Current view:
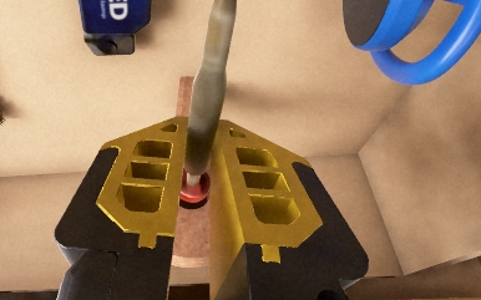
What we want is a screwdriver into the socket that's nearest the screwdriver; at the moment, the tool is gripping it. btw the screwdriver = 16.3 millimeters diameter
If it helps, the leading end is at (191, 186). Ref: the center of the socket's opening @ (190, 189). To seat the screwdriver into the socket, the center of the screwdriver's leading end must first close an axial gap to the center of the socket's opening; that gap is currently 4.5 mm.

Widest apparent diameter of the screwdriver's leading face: 35 px
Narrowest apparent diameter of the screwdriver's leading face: 31 px
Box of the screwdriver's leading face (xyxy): [174, 171, 209, 203]
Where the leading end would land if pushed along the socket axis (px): (191, 190)
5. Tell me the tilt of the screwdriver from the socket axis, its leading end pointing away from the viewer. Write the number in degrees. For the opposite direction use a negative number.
-3
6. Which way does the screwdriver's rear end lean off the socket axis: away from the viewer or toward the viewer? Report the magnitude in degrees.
3° away
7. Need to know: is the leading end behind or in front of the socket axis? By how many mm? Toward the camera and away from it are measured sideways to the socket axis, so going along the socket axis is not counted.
0.3 mm in front
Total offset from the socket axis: 0.5 mm
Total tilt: 3°
